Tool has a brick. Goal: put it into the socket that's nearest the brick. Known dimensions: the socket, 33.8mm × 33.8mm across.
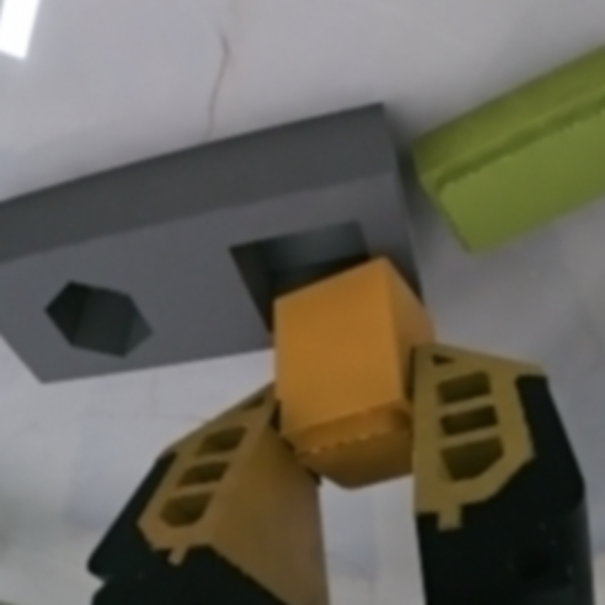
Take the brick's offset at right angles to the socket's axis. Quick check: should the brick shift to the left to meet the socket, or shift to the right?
It should shift to the left.

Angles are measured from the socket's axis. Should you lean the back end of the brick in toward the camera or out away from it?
toward

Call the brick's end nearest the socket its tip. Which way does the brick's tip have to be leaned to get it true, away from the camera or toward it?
Away

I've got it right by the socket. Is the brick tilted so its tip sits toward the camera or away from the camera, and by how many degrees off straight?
Tip toward the camera, 7°

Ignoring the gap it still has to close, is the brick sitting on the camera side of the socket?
No

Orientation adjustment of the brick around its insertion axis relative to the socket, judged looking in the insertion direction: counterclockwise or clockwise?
clockwise

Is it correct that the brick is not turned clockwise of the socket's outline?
Yes

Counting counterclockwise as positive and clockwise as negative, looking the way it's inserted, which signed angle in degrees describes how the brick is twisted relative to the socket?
15°

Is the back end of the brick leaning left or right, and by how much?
Right, 2°

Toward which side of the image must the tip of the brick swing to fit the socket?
Right
